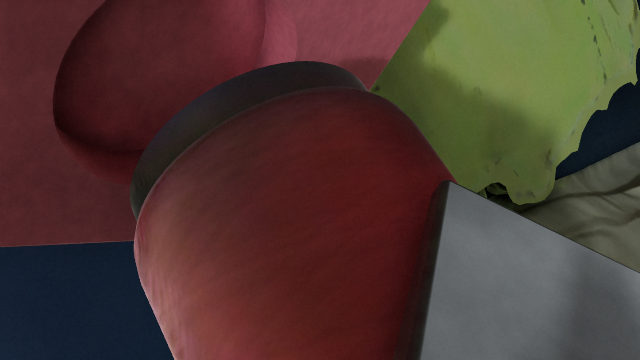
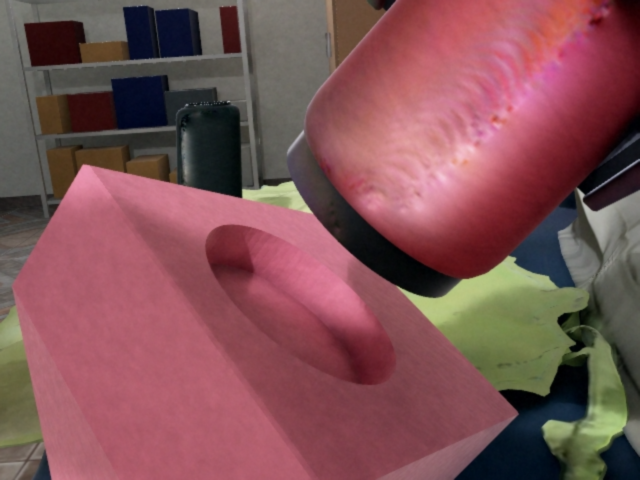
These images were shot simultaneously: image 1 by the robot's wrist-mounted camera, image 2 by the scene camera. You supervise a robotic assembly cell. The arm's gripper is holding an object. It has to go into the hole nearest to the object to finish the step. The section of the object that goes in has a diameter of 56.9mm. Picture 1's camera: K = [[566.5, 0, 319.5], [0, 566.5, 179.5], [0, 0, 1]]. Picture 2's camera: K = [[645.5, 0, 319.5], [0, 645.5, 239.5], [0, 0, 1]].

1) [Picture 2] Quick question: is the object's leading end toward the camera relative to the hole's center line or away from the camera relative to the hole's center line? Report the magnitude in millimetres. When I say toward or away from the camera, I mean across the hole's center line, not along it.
away, 1 mm
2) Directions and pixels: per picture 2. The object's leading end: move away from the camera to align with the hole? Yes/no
no
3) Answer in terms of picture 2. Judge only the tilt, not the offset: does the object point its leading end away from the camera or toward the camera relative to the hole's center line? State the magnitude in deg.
away, 7.6 degrees
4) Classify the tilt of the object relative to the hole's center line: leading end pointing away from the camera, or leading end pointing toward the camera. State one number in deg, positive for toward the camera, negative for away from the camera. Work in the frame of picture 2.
-7.6
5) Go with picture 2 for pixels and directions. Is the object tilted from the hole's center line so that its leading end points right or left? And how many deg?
left, 4.8 degrees
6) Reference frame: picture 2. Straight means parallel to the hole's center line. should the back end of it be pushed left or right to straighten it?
left
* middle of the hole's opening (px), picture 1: (189, 86)
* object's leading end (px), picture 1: (260, 164)
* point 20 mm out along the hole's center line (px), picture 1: (236, 141)
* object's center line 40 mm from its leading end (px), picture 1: (359, 340)
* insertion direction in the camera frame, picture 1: [-0.59, -0.64, 0.49]
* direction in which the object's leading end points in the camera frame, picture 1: [-0.46, -0.73, 0.50]
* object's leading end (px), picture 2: (372, 215)
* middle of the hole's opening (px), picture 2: (304, 298)
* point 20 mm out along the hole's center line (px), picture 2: (351, 237)
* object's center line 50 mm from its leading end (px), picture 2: (527, 49)
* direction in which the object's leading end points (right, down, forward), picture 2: [-0.61, 0.67, 0.43]
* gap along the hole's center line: 27 mm
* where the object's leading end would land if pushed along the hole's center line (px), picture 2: (307, 297)
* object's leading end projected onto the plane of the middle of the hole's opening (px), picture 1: (194, 87)
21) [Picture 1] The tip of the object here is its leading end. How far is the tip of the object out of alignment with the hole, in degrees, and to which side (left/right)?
9.0 degrees, right
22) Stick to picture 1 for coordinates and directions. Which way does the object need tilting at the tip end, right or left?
Left
